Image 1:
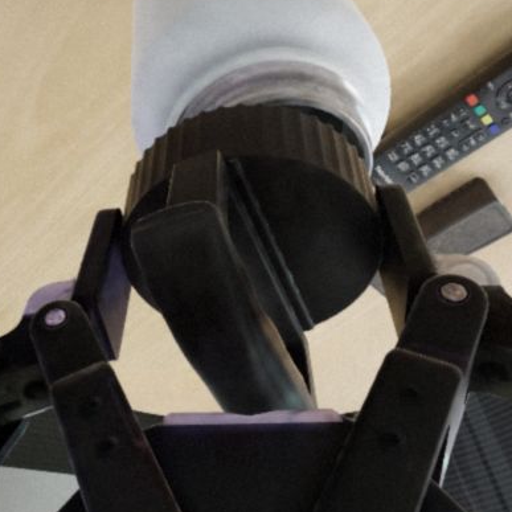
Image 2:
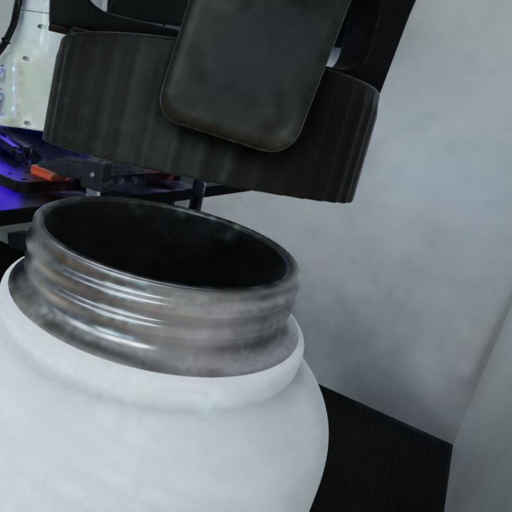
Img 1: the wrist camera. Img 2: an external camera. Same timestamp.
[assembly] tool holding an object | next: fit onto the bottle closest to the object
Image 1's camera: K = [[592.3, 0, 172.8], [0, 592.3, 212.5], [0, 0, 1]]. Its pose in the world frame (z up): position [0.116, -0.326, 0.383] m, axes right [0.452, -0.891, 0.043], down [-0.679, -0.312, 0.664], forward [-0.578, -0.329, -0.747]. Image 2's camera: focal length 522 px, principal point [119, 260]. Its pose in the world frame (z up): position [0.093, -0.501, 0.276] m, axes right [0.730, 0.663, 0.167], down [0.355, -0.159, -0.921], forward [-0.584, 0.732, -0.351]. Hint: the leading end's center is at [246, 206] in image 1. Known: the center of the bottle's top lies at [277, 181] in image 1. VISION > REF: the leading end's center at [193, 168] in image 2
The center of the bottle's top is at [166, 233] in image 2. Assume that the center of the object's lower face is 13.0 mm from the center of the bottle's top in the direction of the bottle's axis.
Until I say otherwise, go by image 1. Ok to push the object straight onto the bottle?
Not yet. Tilt the object's rear end 6° to the right, pivoting on its leading end. Shift the object 10.5 mm to the right and 4.6 mm further from the camera. Then push it straight on.
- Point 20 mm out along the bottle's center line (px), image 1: [289, 225]
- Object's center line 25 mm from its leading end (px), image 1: [249, 271]
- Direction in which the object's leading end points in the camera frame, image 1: [0.06, -0.67, 0.74]
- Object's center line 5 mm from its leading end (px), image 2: [197, 146]
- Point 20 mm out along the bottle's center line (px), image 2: [185, 141]
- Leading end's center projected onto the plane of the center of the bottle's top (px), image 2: [181, 222]
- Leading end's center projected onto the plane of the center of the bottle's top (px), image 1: [240, 178]
